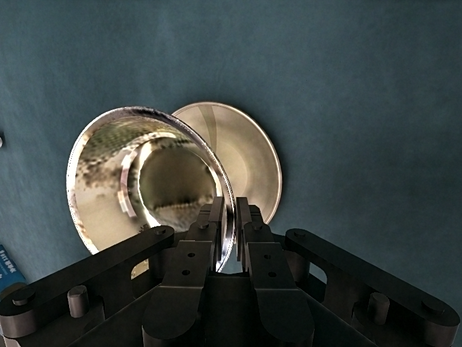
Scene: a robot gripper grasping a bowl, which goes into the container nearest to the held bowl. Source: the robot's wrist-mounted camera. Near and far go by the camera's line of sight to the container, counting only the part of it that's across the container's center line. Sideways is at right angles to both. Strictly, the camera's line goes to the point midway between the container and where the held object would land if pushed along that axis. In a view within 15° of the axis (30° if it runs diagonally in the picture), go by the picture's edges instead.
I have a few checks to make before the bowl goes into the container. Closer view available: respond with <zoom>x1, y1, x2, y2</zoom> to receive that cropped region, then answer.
<zoom>80, 0, 360, 280</zoom>
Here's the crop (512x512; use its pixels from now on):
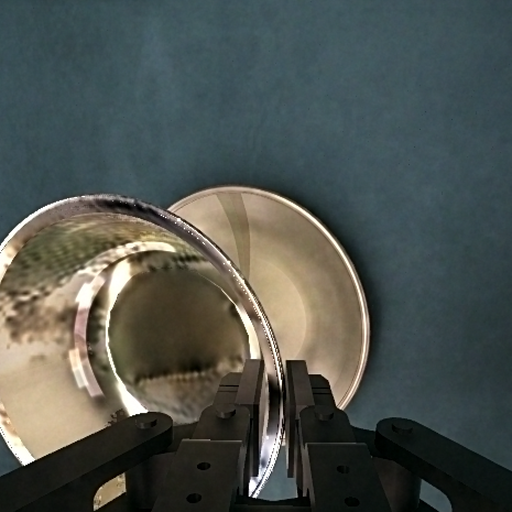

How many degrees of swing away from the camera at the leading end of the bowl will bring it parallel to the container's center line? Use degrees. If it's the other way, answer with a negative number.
-4.9

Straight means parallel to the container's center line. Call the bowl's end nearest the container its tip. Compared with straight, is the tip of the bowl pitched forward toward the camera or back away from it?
The tip is pitched back away from the camera.

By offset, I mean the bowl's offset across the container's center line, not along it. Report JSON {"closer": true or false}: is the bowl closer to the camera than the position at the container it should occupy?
{"closer": false}

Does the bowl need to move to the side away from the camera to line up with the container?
No

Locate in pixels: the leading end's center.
[176, 347]

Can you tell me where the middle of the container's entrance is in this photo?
[235, 324]

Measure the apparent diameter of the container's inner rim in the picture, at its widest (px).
257 px

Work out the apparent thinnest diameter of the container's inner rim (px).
219 px

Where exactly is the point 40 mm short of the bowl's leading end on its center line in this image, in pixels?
[119, 378]

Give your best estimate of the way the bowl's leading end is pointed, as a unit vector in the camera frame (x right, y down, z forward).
[0.32, -0.21, 0.92]

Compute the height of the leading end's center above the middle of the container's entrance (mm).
37 mm

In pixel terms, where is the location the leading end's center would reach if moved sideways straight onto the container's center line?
[194, 346]

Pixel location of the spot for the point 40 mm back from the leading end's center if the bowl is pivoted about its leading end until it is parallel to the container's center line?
[112, 380]

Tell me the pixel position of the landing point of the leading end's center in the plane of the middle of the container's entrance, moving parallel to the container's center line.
[219, 326]
